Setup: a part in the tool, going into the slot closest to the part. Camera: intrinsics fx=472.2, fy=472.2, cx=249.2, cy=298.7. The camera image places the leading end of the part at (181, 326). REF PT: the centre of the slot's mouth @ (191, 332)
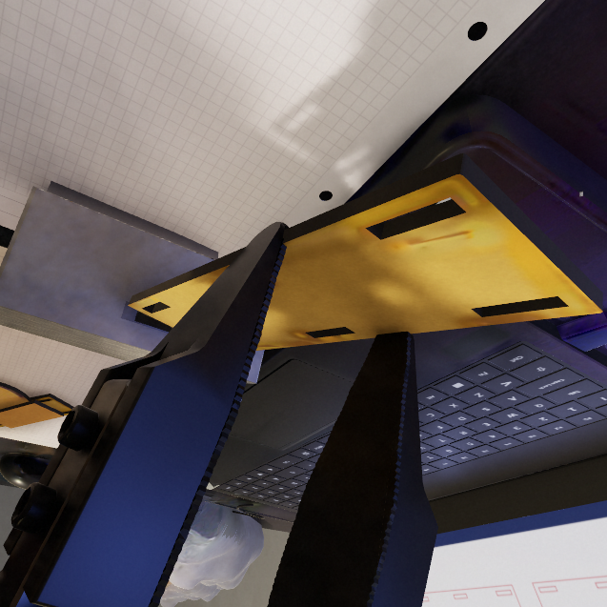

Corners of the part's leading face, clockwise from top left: (131, 296), (228, 345), (226, 354), (127, 305)
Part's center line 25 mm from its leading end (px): (224, 316)
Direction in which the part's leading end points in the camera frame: [-0.56, 0.15, 0.81]
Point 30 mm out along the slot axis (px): (231, 324)
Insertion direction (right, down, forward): [-0.45, 0.13, 0.88]
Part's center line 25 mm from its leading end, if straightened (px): (213, 318)
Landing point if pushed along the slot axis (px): (175, 328)
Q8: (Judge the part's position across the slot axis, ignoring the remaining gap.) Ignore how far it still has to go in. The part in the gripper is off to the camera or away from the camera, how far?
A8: To the camera, 5.0 mm.
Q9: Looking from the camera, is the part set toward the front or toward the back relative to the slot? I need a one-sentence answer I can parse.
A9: It is set toward the front.
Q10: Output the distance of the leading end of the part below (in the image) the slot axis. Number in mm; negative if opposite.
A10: -2.4
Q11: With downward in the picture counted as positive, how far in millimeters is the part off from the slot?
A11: -2.4 mm
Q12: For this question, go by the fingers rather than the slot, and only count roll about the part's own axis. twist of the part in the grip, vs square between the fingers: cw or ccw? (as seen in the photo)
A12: ccw
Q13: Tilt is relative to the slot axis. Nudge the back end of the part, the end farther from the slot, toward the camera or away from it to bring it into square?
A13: Toward the camera
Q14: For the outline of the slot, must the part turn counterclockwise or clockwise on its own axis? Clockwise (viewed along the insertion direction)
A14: Counterclockwise
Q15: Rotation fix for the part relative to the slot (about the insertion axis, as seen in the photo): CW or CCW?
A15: CCW
